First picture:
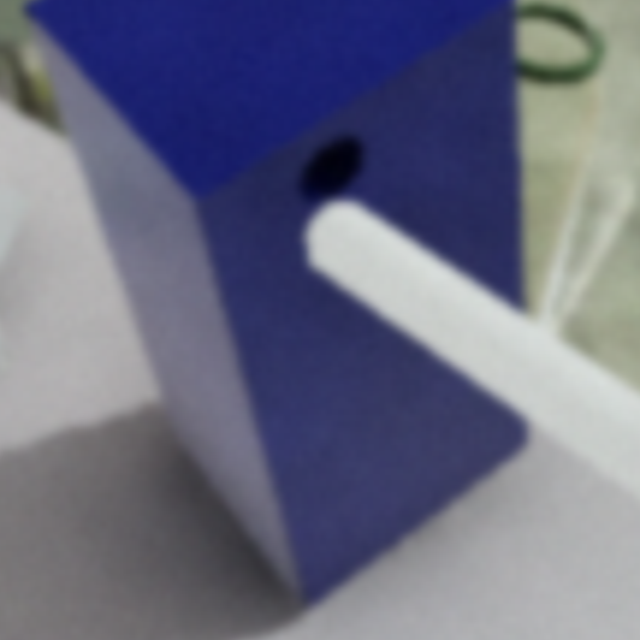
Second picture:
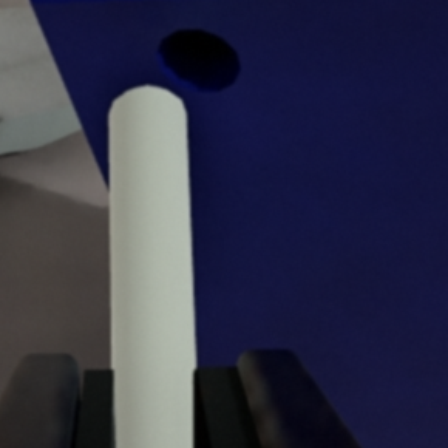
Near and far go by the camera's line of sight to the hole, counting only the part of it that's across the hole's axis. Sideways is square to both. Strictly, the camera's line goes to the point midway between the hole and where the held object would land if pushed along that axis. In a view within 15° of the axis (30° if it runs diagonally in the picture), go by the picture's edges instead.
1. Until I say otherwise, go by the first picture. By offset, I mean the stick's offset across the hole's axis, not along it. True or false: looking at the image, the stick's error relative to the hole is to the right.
False

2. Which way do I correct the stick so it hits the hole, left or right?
right

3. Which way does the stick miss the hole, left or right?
left

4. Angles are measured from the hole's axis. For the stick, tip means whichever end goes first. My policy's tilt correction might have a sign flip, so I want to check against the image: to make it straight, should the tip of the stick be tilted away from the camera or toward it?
The tip should be tilted away from the camera.

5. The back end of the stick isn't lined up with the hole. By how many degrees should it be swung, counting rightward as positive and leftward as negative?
-11°

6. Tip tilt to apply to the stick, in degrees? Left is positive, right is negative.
-11°

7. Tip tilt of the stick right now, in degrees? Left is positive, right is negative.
+11°
